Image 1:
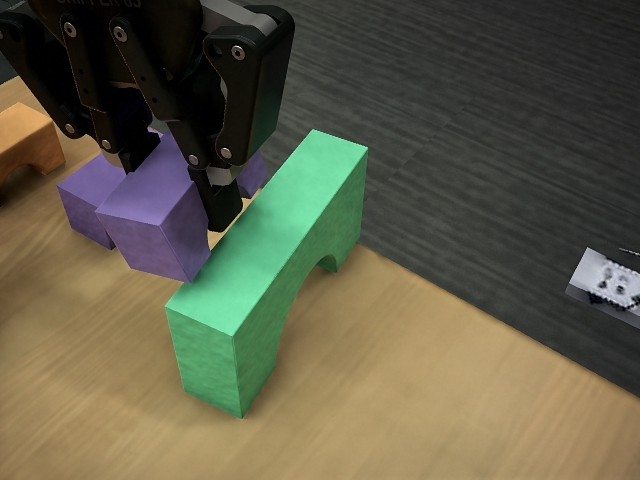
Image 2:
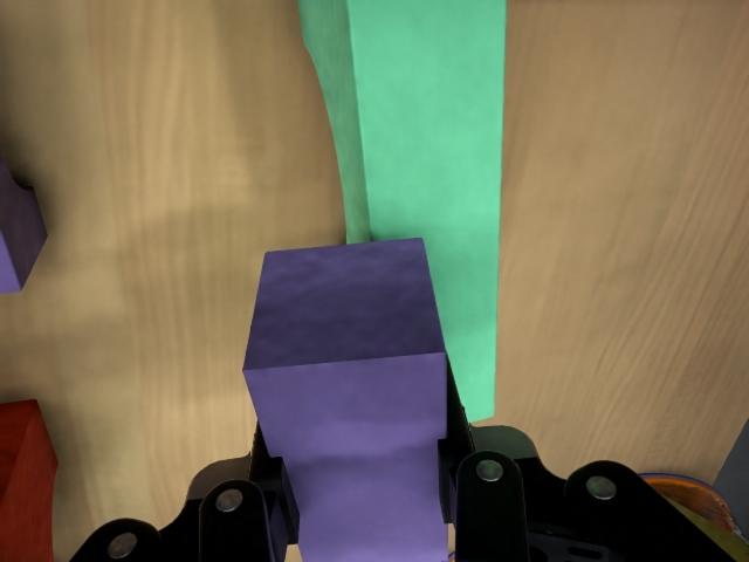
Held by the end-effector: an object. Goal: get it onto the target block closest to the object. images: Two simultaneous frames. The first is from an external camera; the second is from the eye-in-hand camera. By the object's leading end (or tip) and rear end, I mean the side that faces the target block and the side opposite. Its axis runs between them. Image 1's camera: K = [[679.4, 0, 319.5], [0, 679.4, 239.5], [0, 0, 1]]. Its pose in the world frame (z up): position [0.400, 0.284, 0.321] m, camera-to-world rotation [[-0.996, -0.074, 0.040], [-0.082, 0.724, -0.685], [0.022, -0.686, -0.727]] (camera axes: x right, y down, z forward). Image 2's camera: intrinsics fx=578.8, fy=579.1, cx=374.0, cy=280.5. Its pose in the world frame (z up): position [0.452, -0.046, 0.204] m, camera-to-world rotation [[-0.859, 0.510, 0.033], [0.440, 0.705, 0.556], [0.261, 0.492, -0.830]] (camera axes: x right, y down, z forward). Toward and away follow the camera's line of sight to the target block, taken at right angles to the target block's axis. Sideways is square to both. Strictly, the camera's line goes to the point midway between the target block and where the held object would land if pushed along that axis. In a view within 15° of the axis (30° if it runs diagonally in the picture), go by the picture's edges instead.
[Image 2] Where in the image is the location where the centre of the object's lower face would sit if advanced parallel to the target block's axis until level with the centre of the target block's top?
[350, 337]

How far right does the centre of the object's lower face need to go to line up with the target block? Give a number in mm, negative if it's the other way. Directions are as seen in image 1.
37.9

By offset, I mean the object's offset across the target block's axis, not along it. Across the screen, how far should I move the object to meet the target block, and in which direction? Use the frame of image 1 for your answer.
37.9 mm to the right

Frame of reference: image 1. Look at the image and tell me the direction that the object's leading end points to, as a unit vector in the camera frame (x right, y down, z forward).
[0.22, 0.68, 0.70]

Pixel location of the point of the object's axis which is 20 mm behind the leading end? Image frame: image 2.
[361, 418]

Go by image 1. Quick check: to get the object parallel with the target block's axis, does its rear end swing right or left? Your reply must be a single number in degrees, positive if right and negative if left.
14

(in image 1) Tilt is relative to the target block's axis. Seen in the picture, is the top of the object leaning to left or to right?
left

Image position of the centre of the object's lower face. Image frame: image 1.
[202, 219]

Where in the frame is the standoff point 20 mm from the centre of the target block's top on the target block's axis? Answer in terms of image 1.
[277, 188]

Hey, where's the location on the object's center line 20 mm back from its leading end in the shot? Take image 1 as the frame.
[187, 189]

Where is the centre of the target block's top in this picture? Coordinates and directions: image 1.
[278, 217]

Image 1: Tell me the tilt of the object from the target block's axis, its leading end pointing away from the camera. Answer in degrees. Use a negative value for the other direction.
-3

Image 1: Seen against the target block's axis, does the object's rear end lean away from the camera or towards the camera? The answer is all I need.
Away

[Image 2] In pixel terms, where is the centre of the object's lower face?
[359, 359]

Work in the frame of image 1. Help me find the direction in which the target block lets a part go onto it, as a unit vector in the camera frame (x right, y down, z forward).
[-0.02, 0.69, 0.73]

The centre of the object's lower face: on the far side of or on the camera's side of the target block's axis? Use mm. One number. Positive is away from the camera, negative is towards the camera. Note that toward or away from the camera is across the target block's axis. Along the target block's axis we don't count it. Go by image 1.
-7.4

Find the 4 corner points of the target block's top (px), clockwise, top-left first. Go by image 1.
[311, 128], [369, 147], [232, 337], [162, 305]

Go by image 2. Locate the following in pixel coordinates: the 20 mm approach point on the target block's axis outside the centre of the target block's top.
[467, 267]

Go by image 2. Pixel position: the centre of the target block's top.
[437, 231]

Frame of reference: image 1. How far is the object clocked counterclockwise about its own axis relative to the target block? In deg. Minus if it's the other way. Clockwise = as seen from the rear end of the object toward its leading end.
1

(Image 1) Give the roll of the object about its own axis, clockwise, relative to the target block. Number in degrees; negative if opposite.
-1

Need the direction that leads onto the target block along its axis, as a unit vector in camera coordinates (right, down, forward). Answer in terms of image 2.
[-0.26, -0.49, 0.83]

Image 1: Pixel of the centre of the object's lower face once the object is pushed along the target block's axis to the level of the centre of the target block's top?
[204, 234]

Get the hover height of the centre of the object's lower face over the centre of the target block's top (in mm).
10.2
